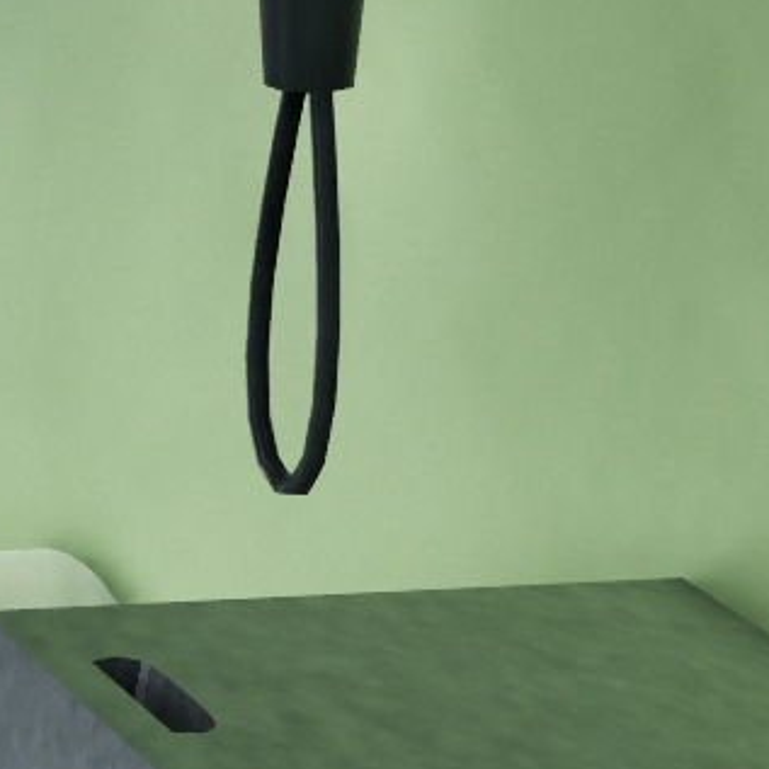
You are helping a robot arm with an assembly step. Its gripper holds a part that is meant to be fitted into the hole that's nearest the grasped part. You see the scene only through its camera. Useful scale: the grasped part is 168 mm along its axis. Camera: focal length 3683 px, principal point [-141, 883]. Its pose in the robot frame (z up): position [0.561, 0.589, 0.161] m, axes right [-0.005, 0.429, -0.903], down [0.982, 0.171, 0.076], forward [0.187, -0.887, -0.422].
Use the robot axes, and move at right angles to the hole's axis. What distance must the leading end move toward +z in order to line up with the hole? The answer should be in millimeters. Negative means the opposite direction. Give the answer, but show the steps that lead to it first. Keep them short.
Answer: Move to the right ≈ -5.3 mm, along [0.16, 0.52, -0.84]
Move further from the camera ≈ -2.9 mm, along [-0.24, -0.80, -0.55]
z: -5.3 × -0.84 + -2.9 × -0.55 = 6.0 mm
Answer: 6.0
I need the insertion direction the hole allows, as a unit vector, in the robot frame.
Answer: [0.96, -0.28, 0.00]
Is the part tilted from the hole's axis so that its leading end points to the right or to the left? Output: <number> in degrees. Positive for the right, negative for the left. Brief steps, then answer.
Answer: Leading end at [284, 496]
20 mm back along its center line: [310, 169]
If it were straight, that would be at [346, 168]
The difference has a component of 35.0 px to the left
At about 17.54 px/mm, that's 35.0 / 17.54 = 2.0 mm
Its back end leans asin(2.0 / 20) = 6° that way, so its leading end points to the right
Answer: 6
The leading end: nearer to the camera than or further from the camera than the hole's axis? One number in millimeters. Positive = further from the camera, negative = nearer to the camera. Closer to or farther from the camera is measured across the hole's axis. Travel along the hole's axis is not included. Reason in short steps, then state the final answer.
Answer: Leading end at [284, 496], hole at [158, 694]
Gap along the axis ≈ 12.8 mm
Pushed straight in, it lands at [248, 692]
Its miss has a component of 17.6 px further from the camera
Scale that way ≈ 6.12 px/mm
Offset = 17.6 / 6.12 = 2.9 mm
Answer: 2.9
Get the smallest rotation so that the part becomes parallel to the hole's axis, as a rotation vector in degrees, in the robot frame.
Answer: [-2, -6, -1]
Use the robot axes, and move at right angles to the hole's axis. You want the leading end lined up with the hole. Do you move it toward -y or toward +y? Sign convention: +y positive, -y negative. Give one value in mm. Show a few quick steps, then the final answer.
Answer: Move to the right ≈ -5.3 mm, along [0.16, 0.52, -0.84]
Move further from the camera ≈ -2.9 mm, along [-0.24, -0.80, -0.55]
y: -5.3 × 0.52 + -2.9 × -0.8 = -0.4 mm
Answer: -0.4
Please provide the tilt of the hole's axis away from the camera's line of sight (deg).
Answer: 68
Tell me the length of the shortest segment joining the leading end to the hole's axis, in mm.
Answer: 6.1
